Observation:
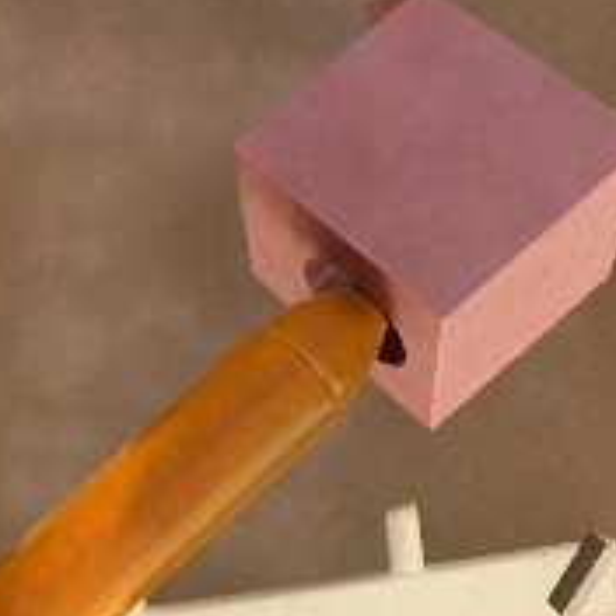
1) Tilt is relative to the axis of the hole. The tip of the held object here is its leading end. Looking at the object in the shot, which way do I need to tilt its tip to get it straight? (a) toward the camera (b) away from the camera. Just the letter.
a
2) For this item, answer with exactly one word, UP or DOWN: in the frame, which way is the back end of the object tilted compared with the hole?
DOWN
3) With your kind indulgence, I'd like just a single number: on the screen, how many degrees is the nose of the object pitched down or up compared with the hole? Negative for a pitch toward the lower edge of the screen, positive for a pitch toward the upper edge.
+1.9°
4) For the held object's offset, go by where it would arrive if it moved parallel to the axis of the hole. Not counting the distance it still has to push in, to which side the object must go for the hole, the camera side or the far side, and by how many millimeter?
To the far side, 8.3 mm.
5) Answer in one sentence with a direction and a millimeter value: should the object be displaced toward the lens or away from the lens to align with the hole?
It should be displaced 8.3 mm away from the lens.
